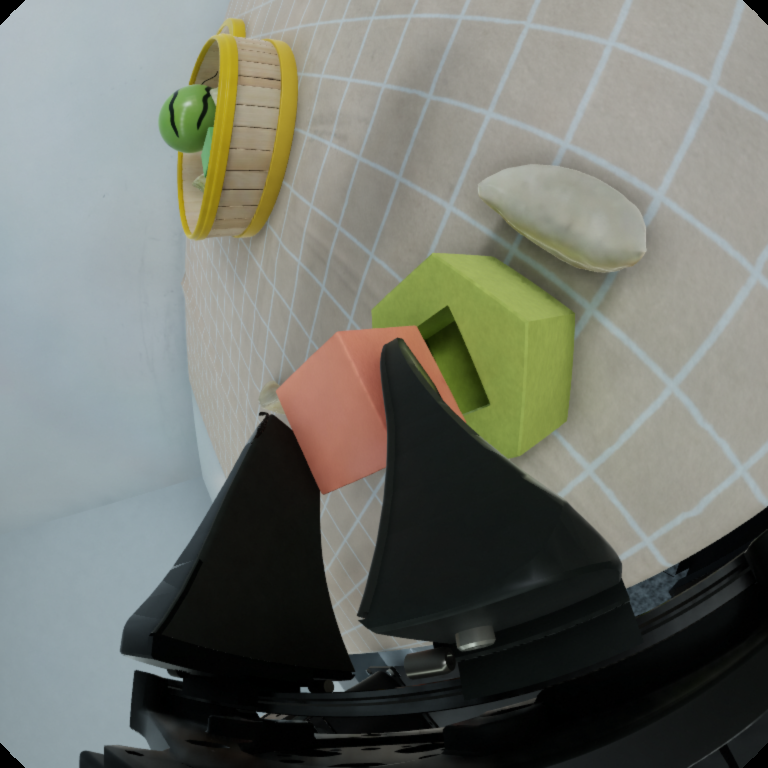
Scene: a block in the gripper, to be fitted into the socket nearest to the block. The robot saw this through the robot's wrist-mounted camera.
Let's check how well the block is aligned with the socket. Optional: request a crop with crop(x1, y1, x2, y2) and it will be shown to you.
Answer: crop(230, 210, 510, 490)
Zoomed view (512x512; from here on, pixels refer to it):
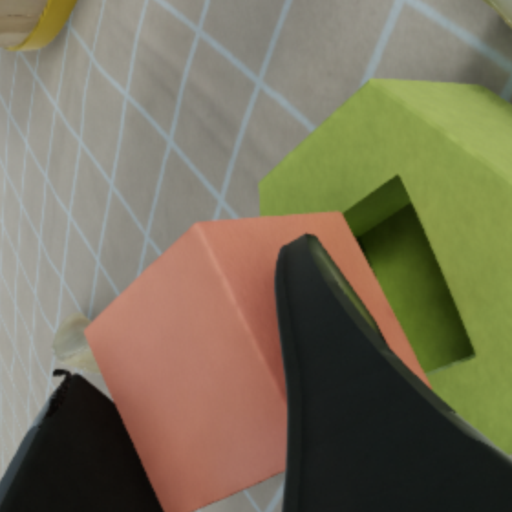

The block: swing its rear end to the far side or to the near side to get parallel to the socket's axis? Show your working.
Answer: If it were straight, the block would be seen about 51° from end-on
It's seen about 38° from end-on
Its rear end leans 51 - 38 = 13° to the near side, so its leading end points to the far side
=> Far side

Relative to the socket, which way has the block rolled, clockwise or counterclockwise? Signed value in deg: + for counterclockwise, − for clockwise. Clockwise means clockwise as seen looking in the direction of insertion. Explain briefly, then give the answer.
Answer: Across its leading end, its midline runs from (276, 258) to (361, 426)
Matched to the socket, that would run from (282, 254) to (355, 429)
So it's rolled about 5° counterclockwise
=> 5

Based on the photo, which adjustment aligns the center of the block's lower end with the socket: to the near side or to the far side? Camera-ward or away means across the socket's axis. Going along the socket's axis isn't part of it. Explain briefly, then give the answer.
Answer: Leading end at (318, 340), socket at (375, 296)
Gap along the axis ≈ 14.5 mm
Pushed straight in, it lands at (373, 323)
Its miss has a component of 9.8 px to the far side
Scale that way ≈ 3.56 px/mm
Offset = 9.8 / 3.56 = 2.8 mm
=> Near side

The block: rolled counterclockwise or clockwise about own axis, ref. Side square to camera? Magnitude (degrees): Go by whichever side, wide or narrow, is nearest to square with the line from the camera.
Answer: 11° counterclockwise

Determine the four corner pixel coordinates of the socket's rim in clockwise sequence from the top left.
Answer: (292, 249), (398, 172), (477, 357), (354, 403)

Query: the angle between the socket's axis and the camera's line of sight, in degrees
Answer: 45

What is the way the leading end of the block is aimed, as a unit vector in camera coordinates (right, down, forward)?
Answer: [0.63, -0.17, 0.76]

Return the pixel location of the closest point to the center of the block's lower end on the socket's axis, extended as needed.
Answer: (320, 312)

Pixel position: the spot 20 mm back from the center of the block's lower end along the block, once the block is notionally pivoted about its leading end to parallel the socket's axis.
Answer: (228, 369)
